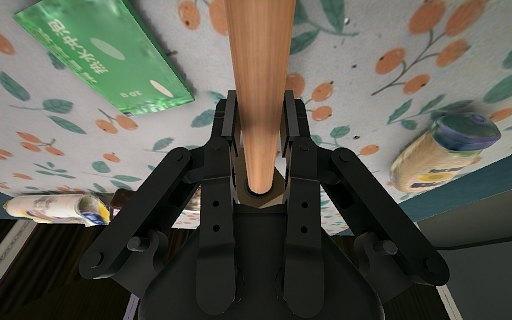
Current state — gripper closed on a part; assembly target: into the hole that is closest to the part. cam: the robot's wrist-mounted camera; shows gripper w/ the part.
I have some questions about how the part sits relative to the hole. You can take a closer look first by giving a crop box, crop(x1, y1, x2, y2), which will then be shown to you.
crop(200, 110, 300, 210)
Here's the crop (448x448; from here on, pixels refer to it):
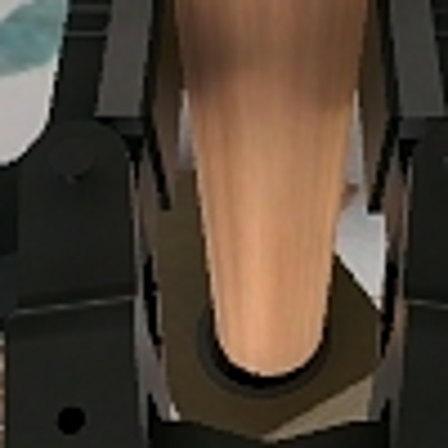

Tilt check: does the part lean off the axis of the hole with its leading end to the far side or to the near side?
Far side

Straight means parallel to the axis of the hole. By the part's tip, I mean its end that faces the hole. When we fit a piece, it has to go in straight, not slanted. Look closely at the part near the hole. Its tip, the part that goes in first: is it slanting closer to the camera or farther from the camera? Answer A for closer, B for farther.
B

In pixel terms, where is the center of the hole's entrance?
(262, 334)

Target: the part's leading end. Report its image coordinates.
(269, 326)

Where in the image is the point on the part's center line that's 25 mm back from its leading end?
(269, 278)

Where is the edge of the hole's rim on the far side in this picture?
(258, 285)

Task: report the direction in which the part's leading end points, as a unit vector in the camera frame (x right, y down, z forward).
[0.02, 0.54, 0.84]

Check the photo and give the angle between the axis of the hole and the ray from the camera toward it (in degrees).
27

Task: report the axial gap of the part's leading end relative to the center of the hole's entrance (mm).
4.0

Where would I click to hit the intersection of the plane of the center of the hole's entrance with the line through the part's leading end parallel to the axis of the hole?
(270, 334)
